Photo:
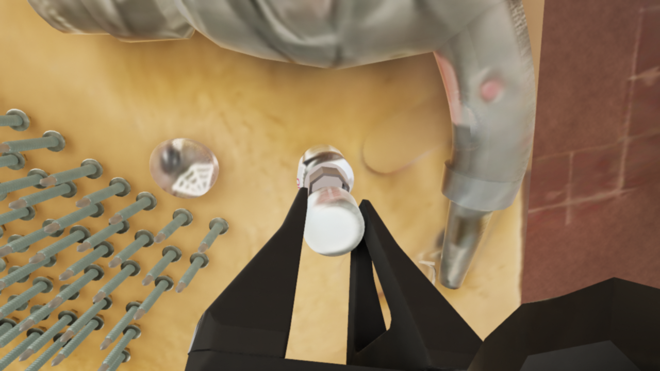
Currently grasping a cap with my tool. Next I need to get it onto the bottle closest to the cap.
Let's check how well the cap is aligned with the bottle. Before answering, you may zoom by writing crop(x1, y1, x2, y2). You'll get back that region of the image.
crop(250, 150, 360, 260)
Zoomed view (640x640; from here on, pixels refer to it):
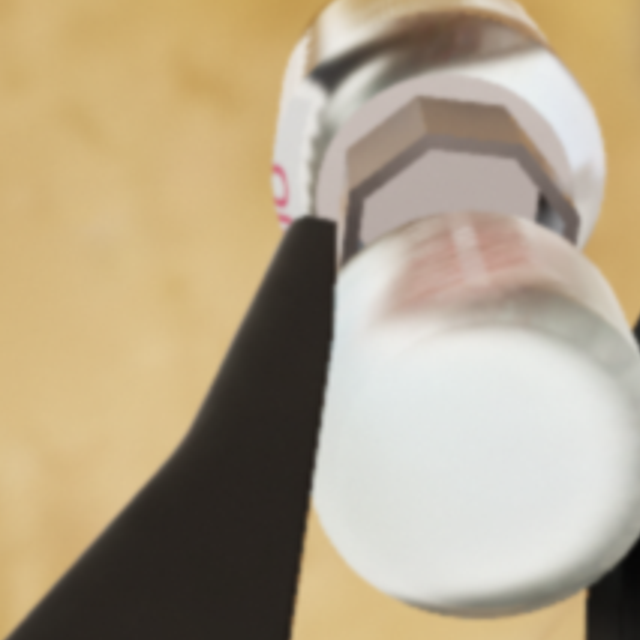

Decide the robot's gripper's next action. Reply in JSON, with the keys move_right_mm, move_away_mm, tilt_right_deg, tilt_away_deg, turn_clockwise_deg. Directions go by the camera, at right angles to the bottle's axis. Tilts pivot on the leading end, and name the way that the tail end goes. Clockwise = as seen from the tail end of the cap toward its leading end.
{"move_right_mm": 1.6, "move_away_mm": -6.8, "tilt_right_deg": 0, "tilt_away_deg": 0, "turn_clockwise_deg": 0}

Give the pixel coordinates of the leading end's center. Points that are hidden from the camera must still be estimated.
(467, 367)

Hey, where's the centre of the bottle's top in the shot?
(459, 251)

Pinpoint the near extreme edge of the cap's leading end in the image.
(430, 213)

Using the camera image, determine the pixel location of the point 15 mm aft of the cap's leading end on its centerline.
(484, 438)

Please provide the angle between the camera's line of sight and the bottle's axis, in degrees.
17

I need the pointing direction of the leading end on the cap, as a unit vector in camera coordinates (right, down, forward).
[-0.08, -0.26, 0.96]

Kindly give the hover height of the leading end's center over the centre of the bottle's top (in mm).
9.8

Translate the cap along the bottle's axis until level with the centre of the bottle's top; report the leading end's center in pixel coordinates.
(458, 327)
